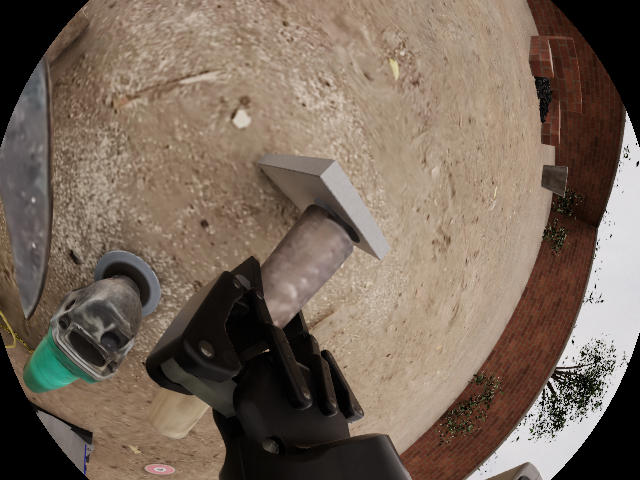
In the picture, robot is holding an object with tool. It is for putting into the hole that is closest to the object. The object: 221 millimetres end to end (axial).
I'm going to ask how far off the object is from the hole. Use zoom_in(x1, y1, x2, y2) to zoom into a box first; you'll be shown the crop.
zoom_in(220, 170, 390, 340)
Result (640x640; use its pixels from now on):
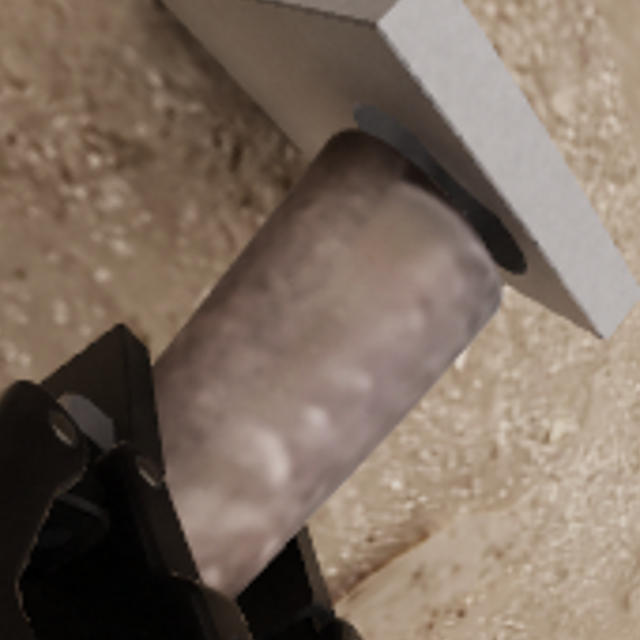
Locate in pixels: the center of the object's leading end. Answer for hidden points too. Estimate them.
(417, 224)
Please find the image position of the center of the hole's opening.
(440, 192)
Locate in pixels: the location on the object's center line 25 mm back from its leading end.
(344, 311)
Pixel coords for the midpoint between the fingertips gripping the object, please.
(170, 438)
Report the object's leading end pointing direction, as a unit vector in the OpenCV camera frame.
[0.61, -0.73, 0.31]
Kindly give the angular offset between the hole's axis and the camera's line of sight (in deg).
77
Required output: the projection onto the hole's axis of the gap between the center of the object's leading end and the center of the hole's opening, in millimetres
9.4
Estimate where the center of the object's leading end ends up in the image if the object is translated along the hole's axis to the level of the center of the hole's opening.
(445, 191)
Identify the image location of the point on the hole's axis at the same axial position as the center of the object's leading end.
(412, 224)
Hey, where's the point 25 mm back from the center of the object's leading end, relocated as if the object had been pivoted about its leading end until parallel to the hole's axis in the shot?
(341, 313)
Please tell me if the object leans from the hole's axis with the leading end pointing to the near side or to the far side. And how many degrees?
12° to the far side
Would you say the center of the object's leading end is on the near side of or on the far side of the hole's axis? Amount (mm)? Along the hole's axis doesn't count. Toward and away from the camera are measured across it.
Hard to tell from this view: probably between 16.0 mm to the near side and 0.0 mm. A closer look or another angle would help.
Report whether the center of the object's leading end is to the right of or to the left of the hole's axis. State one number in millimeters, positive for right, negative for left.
0.7
